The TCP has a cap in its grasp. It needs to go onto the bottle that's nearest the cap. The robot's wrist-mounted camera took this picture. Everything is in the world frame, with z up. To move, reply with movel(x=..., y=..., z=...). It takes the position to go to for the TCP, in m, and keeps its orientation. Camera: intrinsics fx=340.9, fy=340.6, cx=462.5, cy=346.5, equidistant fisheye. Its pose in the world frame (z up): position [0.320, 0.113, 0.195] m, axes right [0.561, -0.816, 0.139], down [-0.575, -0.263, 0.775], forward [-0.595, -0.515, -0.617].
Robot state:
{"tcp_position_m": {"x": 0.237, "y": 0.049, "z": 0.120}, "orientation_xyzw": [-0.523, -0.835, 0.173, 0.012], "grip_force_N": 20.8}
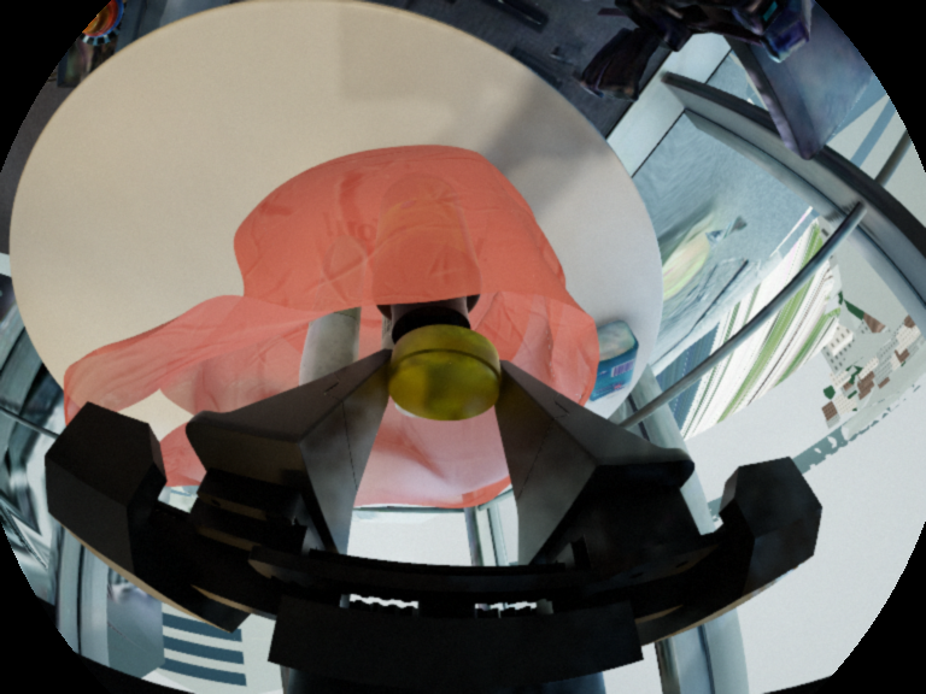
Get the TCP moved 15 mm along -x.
movel(x=0.222, y=0.049, z=0.120)
